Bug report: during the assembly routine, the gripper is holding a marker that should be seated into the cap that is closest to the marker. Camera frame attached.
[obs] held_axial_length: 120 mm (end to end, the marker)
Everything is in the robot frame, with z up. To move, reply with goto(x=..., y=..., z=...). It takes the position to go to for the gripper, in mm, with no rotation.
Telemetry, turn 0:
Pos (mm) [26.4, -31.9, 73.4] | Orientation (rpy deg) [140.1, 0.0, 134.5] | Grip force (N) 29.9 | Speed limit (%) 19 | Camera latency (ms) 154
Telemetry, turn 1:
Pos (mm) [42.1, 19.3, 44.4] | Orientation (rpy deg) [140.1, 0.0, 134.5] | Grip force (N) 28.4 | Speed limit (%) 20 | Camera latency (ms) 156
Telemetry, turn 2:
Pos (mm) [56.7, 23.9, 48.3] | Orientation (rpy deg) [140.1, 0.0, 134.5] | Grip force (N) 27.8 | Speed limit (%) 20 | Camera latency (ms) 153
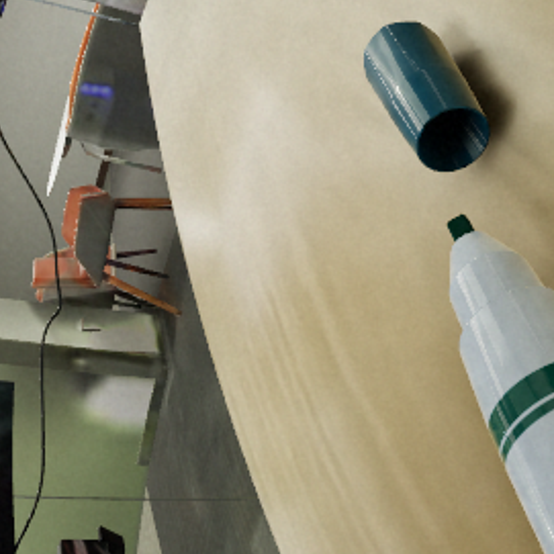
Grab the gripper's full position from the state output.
[56.7, 23.9, 48.3]
